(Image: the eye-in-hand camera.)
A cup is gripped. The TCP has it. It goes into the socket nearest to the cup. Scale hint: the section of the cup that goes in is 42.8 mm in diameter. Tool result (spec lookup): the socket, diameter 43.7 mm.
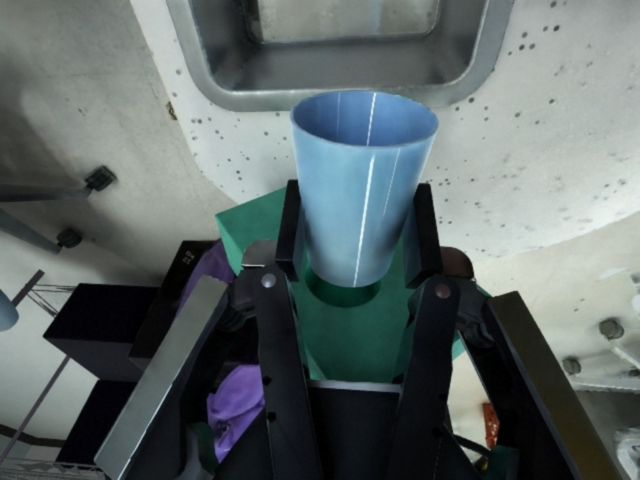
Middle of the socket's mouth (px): (343, 273)
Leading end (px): (348, 256)
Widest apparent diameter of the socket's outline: 78 px
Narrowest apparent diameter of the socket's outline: 63 px
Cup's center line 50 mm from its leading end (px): (358, 158)
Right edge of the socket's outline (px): (382, 278)
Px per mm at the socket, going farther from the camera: 1.4
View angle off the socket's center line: 37.4°
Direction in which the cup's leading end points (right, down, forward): [-0.01, 0.75, 0.67]

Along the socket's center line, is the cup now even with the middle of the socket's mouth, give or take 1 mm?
No
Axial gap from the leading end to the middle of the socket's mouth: 31 mm
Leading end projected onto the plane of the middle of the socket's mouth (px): (344, 294)
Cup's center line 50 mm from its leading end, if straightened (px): (359, 165)

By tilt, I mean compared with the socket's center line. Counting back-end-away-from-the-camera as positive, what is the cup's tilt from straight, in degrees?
5.2 degrees

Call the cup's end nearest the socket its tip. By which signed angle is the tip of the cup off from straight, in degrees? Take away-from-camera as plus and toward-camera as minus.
-5.2°

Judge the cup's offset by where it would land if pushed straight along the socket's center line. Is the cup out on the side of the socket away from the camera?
No

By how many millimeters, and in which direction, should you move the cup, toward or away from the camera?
14 mm away from the camera
